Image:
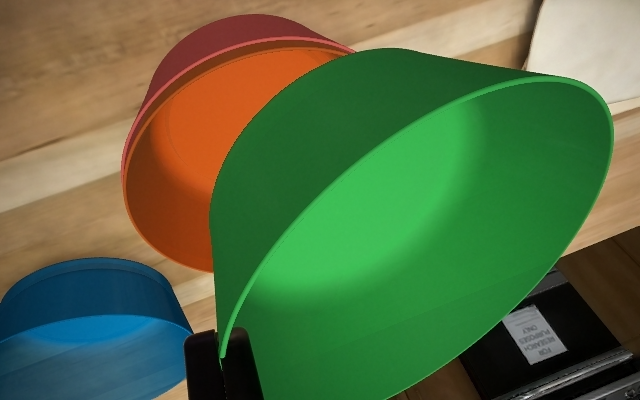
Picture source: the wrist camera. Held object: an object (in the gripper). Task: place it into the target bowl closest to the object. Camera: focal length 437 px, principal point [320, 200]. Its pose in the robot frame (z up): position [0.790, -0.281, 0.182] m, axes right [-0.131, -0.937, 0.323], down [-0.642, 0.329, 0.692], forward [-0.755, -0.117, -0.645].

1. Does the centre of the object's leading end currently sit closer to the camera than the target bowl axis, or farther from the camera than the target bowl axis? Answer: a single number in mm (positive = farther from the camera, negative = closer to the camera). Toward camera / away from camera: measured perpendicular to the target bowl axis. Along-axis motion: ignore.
-16
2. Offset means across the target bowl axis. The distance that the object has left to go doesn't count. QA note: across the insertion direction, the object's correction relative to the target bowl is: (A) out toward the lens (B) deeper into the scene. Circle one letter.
B
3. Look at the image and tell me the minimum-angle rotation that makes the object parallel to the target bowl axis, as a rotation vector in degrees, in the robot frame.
[-9, -3, 0]
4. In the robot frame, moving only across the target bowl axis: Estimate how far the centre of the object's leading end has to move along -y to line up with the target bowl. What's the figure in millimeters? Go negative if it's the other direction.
-19
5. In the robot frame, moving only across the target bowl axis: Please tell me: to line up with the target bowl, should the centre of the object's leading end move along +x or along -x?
-x
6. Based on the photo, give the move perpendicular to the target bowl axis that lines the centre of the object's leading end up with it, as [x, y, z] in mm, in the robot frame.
[-19.4, 19.2, 0.0]
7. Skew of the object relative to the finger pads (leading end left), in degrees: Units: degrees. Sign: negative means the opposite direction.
+10
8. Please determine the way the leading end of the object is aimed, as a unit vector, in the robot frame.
[-0.05, 0.16, -0.99]
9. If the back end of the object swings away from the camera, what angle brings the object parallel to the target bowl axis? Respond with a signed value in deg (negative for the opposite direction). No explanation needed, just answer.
+1
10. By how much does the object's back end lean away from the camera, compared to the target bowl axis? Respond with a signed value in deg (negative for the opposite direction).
-1
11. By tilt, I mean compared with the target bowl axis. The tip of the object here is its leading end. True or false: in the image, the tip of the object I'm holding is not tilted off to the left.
False
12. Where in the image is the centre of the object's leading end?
[347, 186]
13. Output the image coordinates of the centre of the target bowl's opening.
[281, 184]
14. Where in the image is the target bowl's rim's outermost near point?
[218, 67]
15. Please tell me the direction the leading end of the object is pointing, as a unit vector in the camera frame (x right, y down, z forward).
[-0.47, -0.60, 0.65]
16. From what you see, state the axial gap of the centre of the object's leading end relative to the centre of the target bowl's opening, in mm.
30
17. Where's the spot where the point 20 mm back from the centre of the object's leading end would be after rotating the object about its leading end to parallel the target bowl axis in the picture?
[370, 229]
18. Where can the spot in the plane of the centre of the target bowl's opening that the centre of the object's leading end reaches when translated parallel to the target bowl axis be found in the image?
[319, 134]
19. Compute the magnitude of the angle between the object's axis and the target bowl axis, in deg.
10
